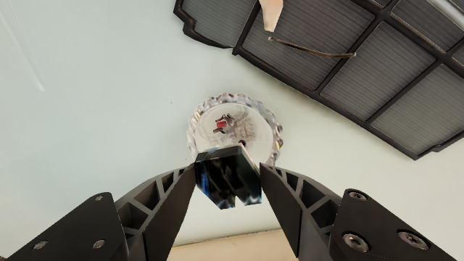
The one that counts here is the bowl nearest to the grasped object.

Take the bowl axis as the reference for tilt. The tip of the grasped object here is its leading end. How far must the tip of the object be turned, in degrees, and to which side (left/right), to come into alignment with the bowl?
10 degrees, right
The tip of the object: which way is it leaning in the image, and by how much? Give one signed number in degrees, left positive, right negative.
10°
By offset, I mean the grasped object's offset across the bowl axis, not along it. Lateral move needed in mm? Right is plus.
-4.0 mm
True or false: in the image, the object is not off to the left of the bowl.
True
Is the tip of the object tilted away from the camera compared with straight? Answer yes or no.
yes
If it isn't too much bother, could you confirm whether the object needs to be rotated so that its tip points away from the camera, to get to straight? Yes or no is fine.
No
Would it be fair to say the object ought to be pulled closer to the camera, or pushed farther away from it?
pulled
